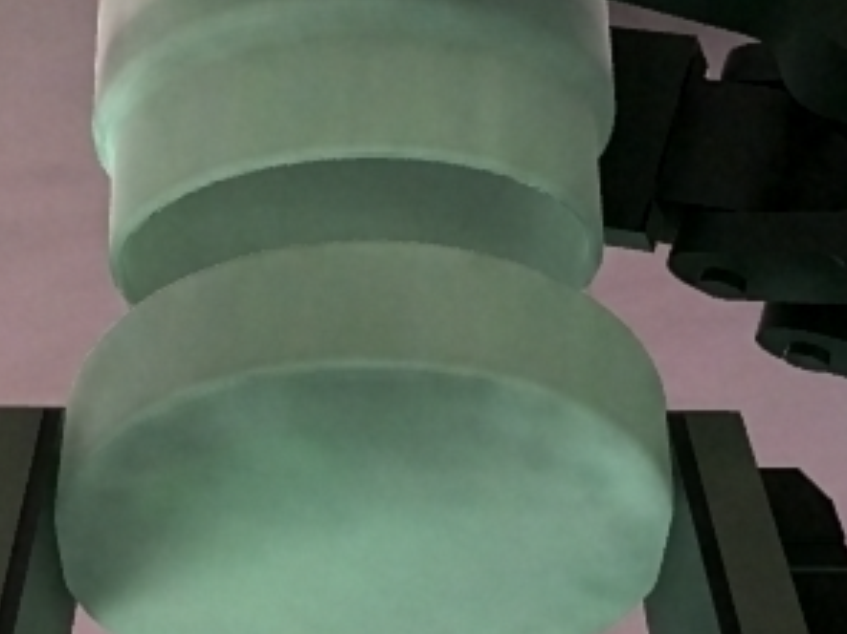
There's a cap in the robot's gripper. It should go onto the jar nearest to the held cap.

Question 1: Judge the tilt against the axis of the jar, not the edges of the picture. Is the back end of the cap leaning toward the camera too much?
Yes
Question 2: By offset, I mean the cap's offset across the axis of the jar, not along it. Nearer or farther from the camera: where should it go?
nearer
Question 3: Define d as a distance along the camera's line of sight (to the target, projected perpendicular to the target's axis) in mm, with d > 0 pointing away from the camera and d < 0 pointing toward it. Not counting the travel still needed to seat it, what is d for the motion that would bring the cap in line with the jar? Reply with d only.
-2.3
